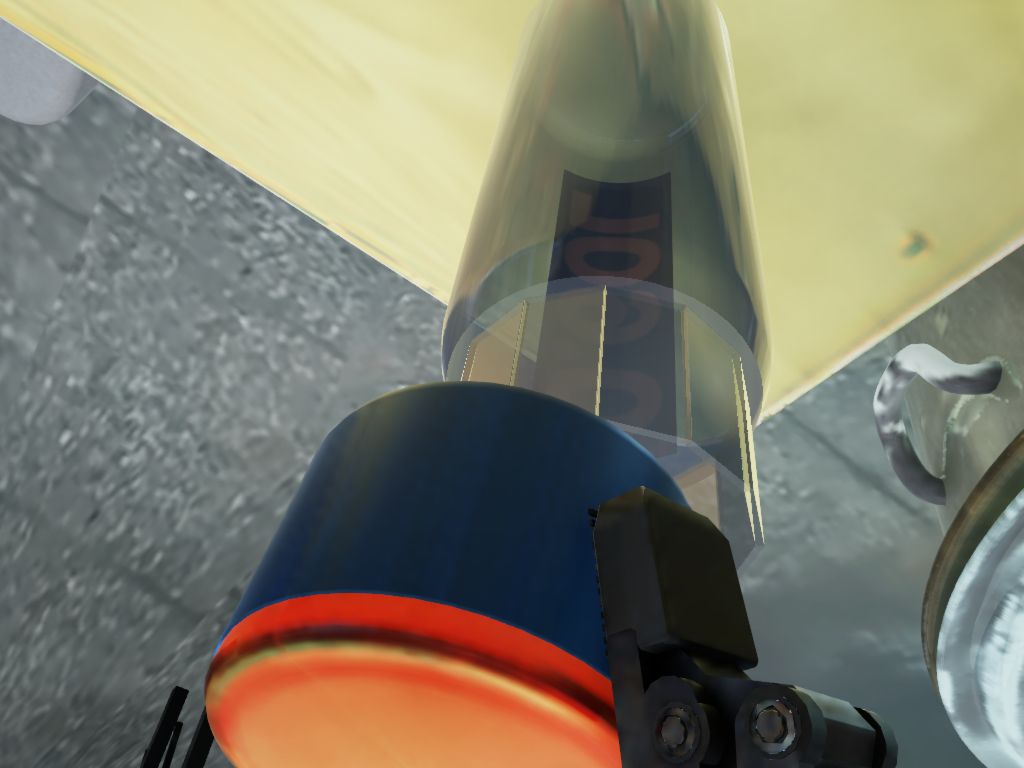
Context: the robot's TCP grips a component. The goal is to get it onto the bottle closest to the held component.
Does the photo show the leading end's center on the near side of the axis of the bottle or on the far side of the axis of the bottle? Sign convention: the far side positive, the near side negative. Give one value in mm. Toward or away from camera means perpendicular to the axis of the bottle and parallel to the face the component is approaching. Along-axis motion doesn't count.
-6.9
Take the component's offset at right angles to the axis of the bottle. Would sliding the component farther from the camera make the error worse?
No
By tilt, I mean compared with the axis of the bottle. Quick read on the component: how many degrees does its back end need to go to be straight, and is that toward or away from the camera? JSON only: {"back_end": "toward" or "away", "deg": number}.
{"back_end": "away", "deg": 4}
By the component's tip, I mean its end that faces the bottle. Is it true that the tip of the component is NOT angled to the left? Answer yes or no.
yes
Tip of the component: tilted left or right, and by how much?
Right by 6°
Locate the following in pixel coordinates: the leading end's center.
(500, 534)
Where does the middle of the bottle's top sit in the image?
(591, 534)
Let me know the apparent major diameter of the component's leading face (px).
399
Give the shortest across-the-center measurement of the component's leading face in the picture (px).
259
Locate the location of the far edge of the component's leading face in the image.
(493, 646)
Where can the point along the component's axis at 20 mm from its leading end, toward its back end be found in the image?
(468, 639)
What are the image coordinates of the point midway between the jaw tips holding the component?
(462, 591)
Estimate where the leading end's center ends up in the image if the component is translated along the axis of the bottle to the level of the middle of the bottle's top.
(506, 498)
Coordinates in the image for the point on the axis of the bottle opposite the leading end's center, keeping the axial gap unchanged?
(589, 570)
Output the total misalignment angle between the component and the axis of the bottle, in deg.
7
